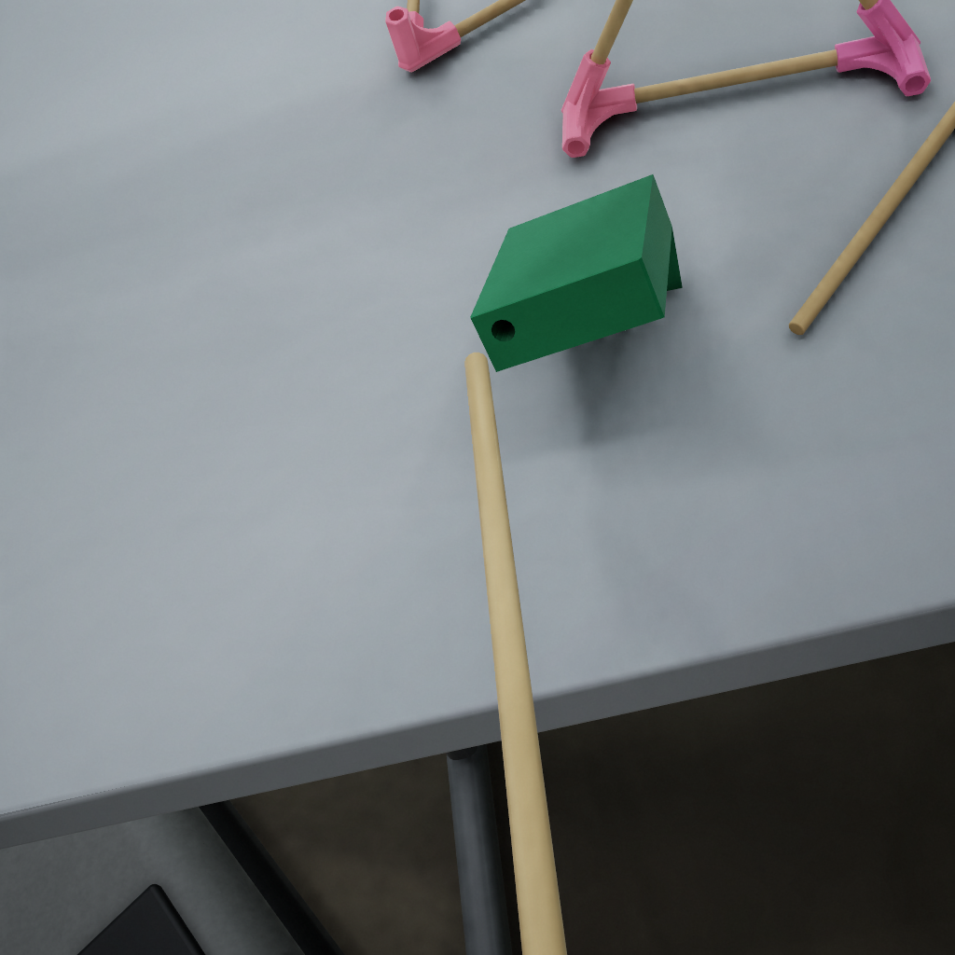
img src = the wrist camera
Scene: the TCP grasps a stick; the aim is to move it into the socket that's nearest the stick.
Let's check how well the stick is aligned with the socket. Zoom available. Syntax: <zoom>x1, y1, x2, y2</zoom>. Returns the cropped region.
<zoom>330, 220, 600, 490</zoom>
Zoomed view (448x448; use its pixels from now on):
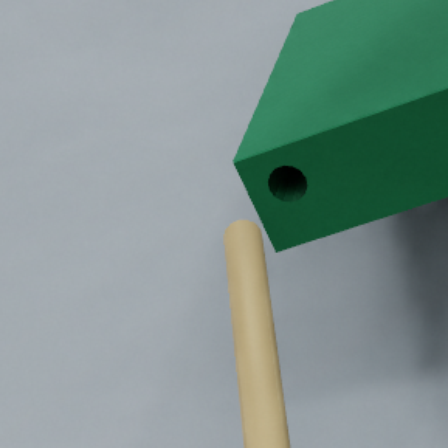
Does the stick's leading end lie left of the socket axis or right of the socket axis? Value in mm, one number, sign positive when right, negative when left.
-3.1
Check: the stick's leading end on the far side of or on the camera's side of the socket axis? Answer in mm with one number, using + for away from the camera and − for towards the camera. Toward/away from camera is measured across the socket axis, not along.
-7.8
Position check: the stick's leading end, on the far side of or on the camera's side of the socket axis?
camera's side
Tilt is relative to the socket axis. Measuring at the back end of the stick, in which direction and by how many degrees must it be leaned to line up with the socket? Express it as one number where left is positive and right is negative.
+13.6°
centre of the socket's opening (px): (287, 184)
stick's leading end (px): (242, 235)
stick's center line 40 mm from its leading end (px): (264, 426)
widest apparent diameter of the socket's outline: 40 px
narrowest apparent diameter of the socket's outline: 35 px
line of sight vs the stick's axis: 29.9°
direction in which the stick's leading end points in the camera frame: [-0.06, -0.59, 0.81]
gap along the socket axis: 32.3 mm
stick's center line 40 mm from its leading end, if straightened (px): (173, 410)
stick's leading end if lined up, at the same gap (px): (246, 295)
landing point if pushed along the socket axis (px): (284, 127)
